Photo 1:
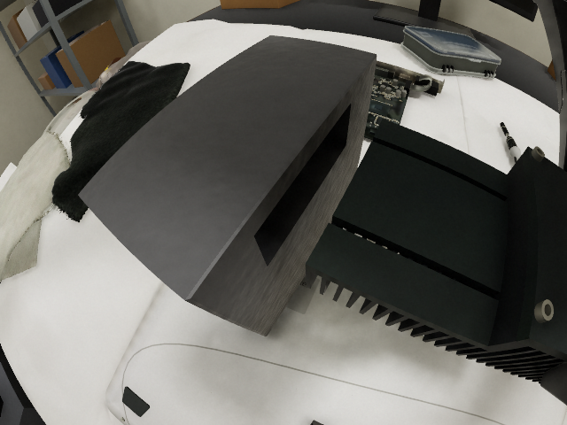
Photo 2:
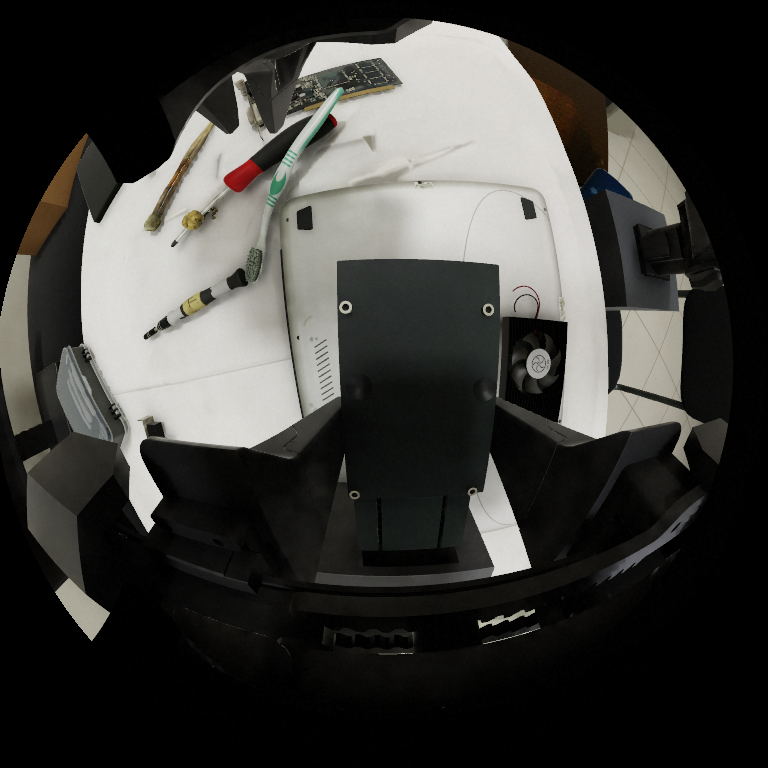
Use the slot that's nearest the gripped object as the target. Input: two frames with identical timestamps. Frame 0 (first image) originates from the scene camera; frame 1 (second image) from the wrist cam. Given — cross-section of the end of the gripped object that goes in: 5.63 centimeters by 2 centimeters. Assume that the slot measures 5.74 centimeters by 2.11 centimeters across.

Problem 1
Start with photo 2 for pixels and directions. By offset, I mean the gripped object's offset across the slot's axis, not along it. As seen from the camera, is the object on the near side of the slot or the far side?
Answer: far
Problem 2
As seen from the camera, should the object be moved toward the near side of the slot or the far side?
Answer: near
